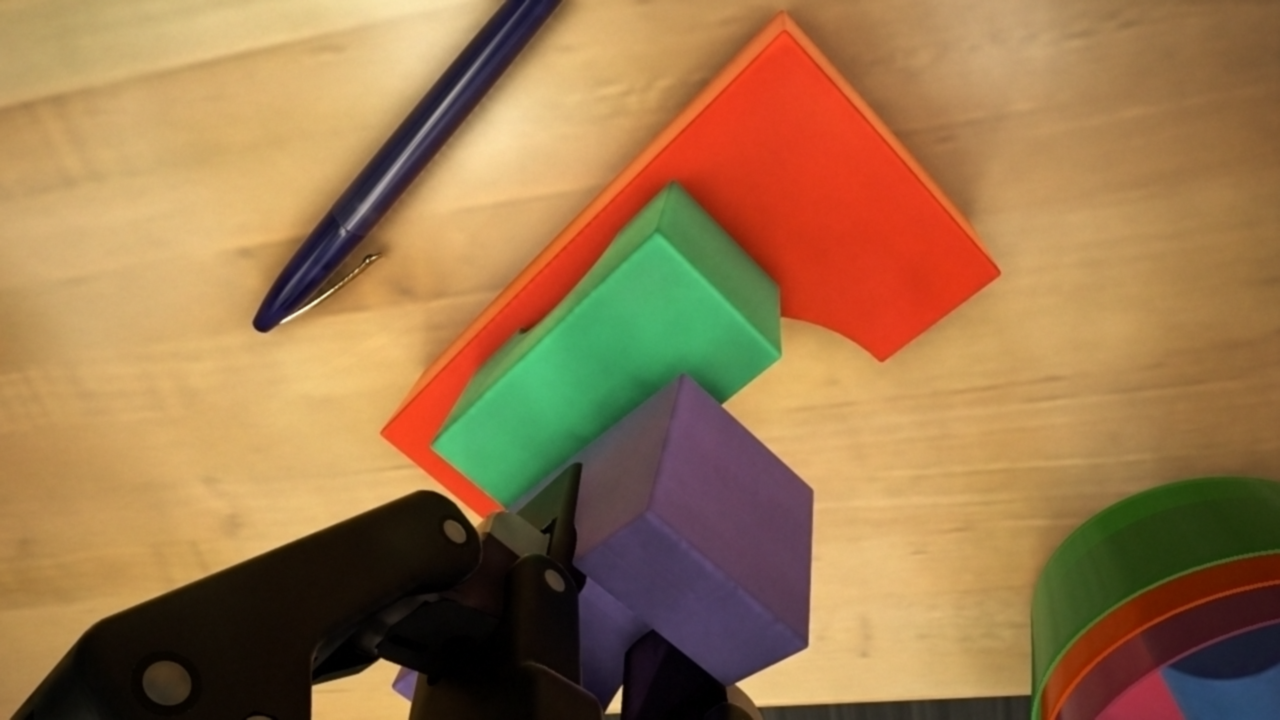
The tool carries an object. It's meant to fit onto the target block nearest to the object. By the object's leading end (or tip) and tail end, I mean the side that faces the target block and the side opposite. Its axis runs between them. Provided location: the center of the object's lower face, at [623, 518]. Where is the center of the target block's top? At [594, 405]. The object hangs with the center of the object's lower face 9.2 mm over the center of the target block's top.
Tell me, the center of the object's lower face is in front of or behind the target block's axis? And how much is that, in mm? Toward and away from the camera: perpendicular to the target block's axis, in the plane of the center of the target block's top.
20.2 mm behind

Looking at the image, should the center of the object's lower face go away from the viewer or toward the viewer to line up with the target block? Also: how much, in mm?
20.2 mm toward

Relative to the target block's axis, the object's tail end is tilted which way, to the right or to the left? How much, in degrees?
3 degrees left

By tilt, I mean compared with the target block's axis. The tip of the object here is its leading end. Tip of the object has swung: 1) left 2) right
2

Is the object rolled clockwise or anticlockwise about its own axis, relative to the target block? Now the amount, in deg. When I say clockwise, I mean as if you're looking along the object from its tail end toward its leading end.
0 degrees

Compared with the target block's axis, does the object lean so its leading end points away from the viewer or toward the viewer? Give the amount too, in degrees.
5 degrees toward
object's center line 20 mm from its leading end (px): [602, 588]
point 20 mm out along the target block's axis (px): [577, 459]
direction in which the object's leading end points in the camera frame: [0.20, -0.53, 0.82]
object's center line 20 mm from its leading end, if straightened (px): [609, 583]
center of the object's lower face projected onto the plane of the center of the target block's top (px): [629, 492]
